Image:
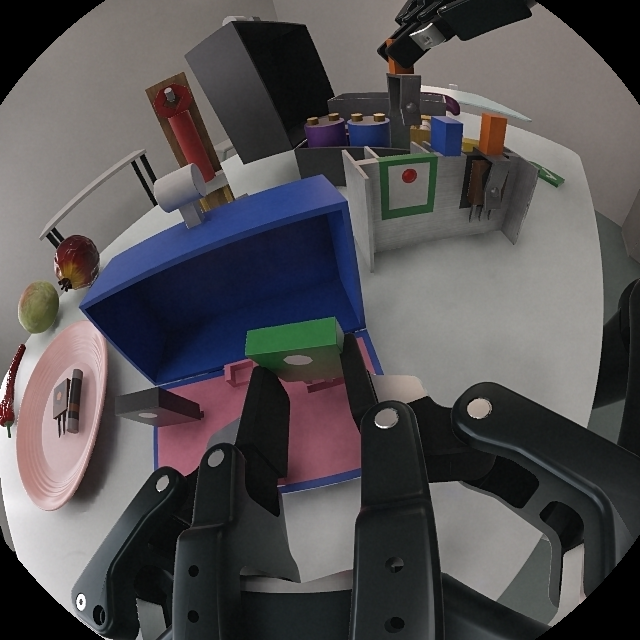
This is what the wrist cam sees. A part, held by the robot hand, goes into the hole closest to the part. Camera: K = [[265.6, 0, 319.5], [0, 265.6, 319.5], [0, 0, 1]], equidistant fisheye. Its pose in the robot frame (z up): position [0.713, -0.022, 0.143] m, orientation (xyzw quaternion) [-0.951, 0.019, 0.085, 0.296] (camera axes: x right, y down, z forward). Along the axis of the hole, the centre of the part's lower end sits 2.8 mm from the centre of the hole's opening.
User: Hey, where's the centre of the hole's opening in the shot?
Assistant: [331, 383]
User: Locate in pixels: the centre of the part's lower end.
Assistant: [331, 381]
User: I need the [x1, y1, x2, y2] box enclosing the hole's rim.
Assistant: [307, 373, 355, 392]
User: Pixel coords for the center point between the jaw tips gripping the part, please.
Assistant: [310, 368]
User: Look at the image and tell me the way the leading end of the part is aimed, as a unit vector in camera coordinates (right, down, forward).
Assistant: [0.28, 0.45, 0.85]
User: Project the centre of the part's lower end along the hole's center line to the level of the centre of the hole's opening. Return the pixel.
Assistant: [332, 383]
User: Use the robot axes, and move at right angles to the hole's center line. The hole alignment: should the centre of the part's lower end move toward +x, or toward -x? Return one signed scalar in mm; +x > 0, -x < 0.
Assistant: 0
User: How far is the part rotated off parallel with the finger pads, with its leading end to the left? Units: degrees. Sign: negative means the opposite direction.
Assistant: -1
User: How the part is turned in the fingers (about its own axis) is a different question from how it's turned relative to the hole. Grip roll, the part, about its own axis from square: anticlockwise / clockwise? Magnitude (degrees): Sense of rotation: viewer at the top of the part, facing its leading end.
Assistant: 13° clockwise
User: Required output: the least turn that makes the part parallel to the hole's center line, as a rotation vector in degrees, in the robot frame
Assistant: [-6, 6, 0]
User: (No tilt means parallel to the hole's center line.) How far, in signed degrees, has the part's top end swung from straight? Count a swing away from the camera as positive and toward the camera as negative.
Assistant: -4°
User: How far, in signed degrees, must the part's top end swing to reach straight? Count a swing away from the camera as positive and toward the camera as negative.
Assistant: +4°
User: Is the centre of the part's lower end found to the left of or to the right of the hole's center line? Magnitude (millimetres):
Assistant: 0 mm
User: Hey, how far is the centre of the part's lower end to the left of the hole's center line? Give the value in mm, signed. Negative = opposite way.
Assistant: 0
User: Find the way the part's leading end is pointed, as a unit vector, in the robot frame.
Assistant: [0.11, 0.11, -0.99]
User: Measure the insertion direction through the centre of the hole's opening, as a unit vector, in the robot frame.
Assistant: [0.00, 0.00, -1.00]
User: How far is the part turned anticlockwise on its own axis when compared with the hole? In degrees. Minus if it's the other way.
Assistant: -13
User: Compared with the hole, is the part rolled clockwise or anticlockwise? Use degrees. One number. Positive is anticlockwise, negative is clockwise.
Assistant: -13
